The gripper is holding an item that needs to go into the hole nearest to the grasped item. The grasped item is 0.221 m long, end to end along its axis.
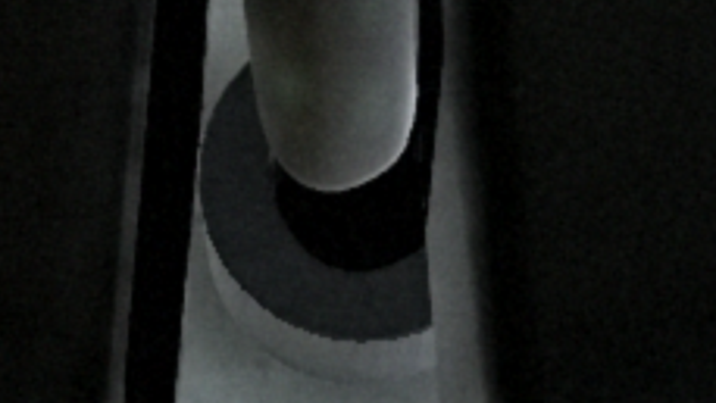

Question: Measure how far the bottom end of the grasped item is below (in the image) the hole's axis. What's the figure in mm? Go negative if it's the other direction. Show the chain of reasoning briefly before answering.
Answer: Bottom at (335, 121), hole at (364, 175)
Gap along the axis ≈ 27.8 mm
Pushed straight in, it lands at (332, 182)
Its miss has a component of 6.3 px toward the bottom of the picture
Scale that way ≈ 11.1 px/mm
Offset = 6.3 / 11.1 = 0.6 mm
=> 0.6
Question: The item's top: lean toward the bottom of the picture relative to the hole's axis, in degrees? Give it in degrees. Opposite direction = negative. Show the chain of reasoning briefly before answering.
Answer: Bottom at (335, 121)
30 mm back along its center line: (333, 39)
If it were straight, that would be at (340, 43)
The difference has a component of 4.2 px toward the top of the picture
At about 13.23 px/mm, that's 4.2 / 13.23 = 0.3 mm
Its top leans asin(0.3 / 30) = 1° that way, so its bottom points toward the bottom of the picture
=> -1
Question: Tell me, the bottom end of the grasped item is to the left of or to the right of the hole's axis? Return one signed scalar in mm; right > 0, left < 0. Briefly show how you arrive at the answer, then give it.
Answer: Bottom at (335, 121), hole at (364, 175)
Gap along the axis ≈ 27.8 mm
Pushed straight in, it lands at (332, 182)
Its miss has a component of 31.7 px left
Scale that way ≈ 11.26 px/mm
Offset = 31.7 / 11.26 = 2.8 mm
=> -2.8
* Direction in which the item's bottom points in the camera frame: [0.04, 0.27, 0.96]
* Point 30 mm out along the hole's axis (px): (370, 109)
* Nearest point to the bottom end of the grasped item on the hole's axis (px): (370, 114)
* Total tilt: 1 degree
